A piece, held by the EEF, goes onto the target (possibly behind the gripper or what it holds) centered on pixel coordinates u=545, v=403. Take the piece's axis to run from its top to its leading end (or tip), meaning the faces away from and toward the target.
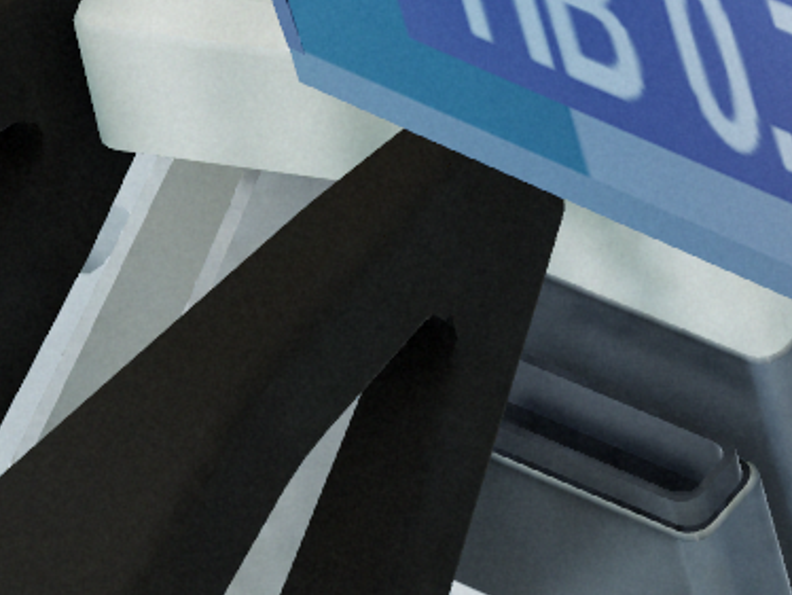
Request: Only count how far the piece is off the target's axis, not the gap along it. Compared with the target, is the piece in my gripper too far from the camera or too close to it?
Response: It's too far from the camera.
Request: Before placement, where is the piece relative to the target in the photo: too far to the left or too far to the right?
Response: It's too far to the left.
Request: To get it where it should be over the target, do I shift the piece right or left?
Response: right
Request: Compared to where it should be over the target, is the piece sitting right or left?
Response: left
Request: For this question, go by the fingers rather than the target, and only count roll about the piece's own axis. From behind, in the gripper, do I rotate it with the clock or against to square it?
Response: with
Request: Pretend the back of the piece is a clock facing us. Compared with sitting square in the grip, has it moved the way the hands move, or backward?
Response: It has moved backward, 20°.
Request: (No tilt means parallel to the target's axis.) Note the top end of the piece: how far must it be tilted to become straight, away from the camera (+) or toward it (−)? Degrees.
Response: -2°
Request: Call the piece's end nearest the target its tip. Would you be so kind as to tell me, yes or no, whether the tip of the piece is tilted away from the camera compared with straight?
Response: No
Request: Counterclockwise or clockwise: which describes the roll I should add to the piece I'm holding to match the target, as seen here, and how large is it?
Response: Clockwise, 18°.
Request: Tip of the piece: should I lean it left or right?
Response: Right.
